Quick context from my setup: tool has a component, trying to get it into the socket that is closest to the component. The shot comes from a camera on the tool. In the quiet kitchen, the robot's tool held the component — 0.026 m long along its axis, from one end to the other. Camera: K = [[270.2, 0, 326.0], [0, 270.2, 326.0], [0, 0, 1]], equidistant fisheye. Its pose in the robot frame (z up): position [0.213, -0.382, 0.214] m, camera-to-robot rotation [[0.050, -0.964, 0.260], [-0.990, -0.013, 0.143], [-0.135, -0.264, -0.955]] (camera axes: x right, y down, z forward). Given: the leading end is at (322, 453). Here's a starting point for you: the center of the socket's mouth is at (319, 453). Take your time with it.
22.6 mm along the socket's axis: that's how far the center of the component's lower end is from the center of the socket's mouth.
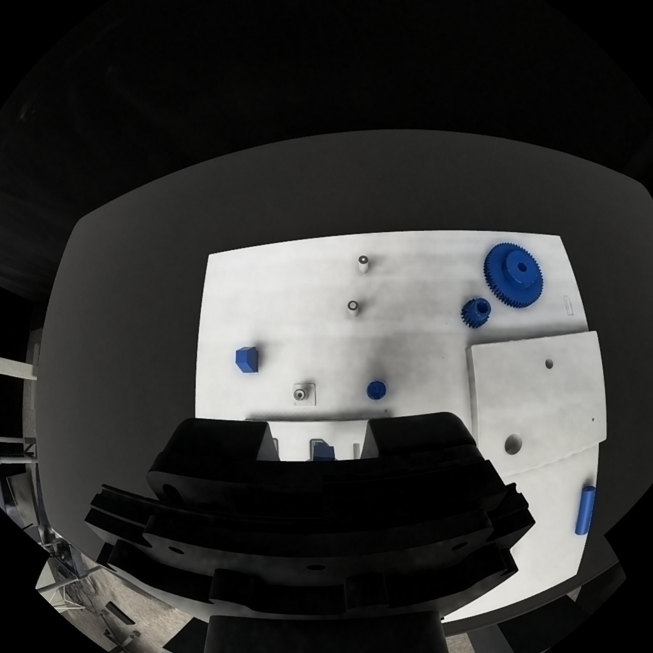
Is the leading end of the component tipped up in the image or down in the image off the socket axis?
Up
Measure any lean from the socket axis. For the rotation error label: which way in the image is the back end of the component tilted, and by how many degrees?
Right, 9.0°
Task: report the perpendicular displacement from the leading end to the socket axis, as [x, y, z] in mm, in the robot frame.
[-5.2, 5.6, 0.0]
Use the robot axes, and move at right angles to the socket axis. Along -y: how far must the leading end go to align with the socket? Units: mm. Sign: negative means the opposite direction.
-5.6
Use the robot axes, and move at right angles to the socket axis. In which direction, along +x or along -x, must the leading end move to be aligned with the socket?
-x
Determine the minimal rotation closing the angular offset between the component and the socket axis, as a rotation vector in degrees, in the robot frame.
[-10, 14, 0]
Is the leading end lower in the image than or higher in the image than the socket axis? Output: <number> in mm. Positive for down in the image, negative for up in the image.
-4.9
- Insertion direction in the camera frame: [0.13, 0.26, 0.96]
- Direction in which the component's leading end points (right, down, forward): [-0.03, 0.01, 1.00]
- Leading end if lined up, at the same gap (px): (313, 460)
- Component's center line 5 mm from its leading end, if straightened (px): (321, 455)
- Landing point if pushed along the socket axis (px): (327, 447)
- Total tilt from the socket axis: 17.3°
